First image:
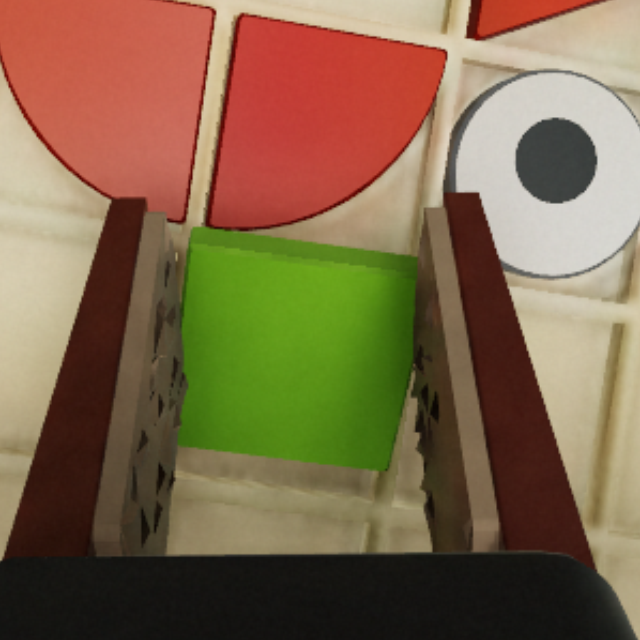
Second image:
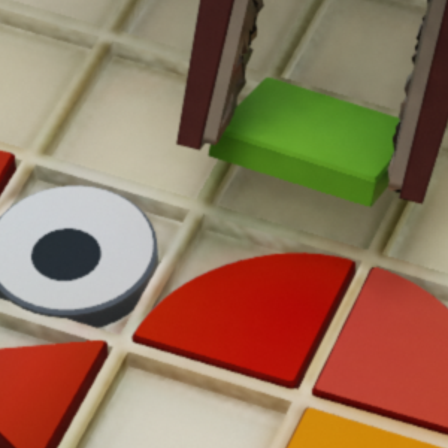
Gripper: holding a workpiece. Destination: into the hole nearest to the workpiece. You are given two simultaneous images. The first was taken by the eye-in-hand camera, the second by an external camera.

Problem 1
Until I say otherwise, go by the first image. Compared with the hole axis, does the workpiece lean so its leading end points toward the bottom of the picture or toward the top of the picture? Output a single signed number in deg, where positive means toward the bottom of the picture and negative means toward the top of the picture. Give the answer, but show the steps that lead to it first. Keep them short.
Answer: Leading end at [293, 344]
10 mm back along its center line: [293, 394]
If it were straight, that would be at [306, 354]
The difference has a component of 41.2 px toward the bottom of the picture
At about 9.55 px/mm, that's 41.2 / 9.55 = 4.3 mm
Its back end leans asin(4.3 / 10) = 25° that way, so its leading end points toward the top of the picture
Final answer: -25
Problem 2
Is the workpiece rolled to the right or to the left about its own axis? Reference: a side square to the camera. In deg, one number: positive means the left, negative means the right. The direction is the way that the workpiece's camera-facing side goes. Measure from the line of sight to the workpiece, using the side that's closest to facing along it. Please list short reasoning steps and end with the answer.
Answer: Across its leading end, its midline runs from [179, 329] to [407, 359]
Square to the camera, that would run from [178, 343] to [409, 345]
So it's rolled about 8° to the right
Final answer: -8
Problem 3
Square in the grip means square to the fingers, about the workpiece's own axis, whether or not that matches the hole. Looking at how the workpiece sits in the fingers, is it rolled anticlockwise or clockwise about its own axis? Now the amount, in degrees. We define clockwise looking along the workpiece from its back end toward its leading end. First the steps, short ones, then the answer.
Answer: Across its leading end, its midline runs from [179, 329] to [407, 359]
Square in the fingers, that would run from [178, 345] to [409, 342]
So it's rolled about 10° clockwise
Final answer: clockwise, 10°
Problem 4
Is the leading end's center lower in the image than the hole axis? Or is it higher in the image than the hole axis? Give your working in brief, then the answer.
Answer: Leading end at [293, 344], hole at [286, 381]
Gap along the axis ≈ 8.9 mm
Pushed straight in, it lands at [284, 336]
Its miss has a component of 45.4 px toward the top of the picture
Scale that way ≈ 8.23 px/mm
Offset = 45.4 / 8.23 = 5.5 mm
Final answer: higher
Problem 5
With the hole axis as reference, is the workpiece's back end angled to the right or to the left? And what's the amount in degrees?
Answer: left, 7°
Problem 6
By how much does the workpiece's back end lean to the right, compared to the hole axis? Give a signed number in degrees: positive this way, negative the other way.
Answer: -7
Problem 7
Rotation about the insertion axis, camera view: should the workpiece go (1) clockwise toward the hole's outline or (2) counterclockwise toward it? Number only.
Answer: 1
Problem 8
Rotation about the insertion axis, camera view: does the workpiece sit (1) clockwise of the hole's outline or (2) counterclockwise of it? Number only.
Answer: 2
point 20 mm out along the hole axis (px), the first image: [309, 409]
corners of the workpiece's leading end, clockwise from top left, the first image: [191, 225], [430, 258], [385, 450], [167, 423]
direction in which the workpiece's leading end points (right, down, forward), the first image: [0.01, -0.46, 0.89]
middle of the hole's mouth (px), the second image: [320, 166]
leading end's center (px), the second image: [313, 153]
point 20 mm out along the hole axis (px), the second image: [319, 76]
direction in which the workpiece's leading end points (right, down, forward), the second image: [-0.22, 0.89, 0.40]
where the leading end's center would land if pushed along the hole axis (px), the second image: [314, 192]
